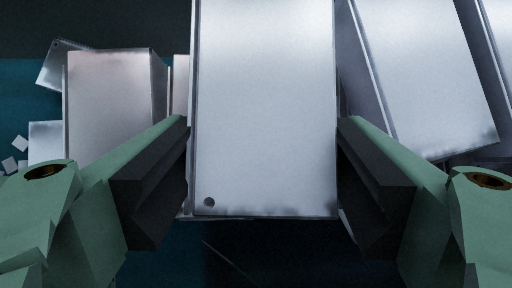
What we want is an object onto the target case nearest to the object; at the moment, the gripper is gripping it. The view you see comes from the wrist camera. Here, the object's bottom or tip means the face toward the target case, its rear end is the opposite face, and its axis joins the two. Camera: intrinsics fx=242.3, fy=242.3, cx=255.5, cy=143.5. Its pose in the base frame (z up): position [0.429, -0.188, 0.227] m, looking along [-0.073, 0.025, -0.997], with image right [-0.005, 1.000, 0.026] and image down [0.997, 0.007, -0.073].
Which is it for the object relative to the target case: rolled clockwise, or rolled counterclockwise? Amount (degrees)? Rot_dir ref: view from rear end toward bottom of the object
0°
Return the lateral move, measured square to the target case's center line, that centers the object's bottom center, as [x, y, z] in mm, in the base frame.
[-4.7, 24.1, 0.0]
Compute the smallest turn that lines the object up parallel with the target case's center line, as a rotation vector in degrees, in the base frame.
[-5, 1, 0]
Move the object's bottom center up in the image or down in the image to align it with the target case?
Up
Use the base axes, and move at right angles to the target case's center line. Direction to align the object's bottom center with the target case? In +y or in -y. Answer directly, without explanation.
+y
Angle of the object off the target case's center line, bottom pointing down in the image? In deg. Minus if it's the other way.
1
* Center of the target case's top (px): (299, 107)
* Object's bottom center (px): (263, 103)
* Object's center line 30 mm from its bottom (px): (261, 82)
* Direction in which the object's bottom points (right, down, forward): [0.06, 0.09, 0.99]
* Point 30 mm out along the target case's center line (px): (312, 94)
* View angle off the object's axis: 15°
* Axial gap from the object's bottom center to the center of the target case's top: 29.5 mm
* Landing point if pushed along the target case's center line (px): (260, 115)
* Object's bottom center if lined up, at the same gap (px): (312, 94)
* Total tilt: 5°
